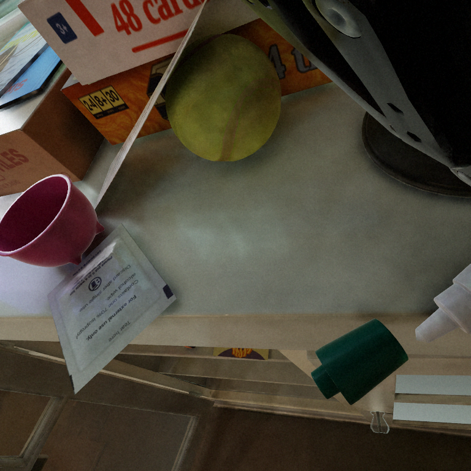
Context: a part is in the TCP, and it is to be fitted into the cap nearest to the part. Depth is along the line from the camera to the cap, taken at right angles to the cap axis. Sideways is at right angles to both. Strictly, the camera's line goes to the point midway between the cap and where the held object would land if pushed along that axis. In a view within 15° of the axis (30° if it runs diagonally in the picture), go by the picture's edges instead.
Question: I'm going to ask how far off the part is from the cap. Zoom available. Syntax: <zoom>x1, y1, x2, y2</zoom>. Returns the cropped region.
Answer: <zoom>321, 260, 471, 410</zoom>
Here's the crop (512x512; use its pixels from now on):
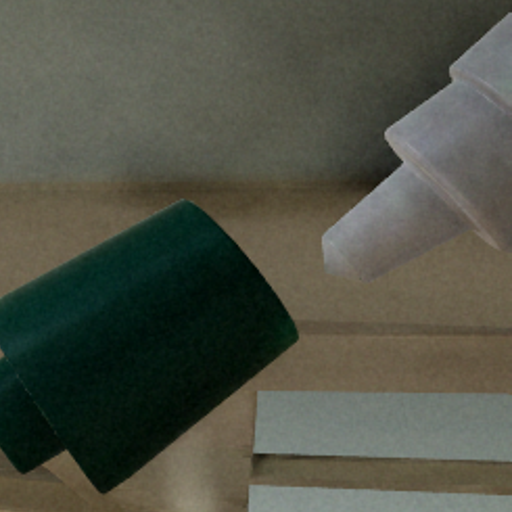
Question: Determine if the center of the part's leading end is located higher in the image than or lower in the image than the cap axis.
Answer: Lower
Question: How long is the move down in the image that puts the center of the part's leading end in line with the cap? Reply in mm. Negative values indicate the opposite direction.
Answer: -4.2
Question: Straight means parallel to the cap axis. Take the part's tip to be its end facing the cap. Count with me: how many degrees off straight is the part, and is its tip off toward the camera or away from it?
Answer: 13 degrees, away from the camera.
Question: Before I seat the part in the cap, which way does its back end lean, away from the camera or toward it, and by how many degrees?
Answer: Toward the camera, by 13 degrees.
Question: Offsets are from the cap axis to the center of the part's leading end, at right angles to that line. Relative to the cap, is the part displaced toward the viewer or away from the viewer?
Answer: Toward the viewer
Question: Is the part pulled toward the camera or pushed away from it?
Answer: pulled
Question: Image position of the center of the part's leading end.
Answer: [324, 272]
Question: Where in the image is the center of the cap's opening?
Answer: [239, 266]
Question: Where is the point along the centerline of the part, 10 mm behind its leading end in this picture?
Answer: [420, 206]
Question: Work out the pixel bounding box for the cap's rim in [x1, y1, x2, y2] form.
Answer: [190, 206, 292, 329]
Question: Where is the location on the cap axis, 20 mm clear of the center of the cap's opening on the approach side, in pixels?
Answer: [417, 148]
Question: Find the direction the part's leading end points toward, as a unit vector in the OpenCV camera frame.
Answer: [-0.72, 0.66, 0.22]
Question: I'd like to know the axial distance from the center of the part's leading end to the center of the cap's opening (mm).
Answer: 5.2 mm
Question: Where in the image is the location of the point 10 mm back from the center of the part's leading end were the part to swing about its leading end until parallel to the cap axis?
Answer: [418, 210]
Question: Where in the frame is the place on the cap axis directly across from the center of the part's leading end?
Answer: [285, 235]
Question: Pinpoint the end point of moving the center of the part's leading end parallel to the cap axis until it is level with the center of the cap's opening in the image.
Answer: [276, 304]
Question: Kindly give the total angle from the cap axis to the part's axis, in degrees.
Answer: 13°
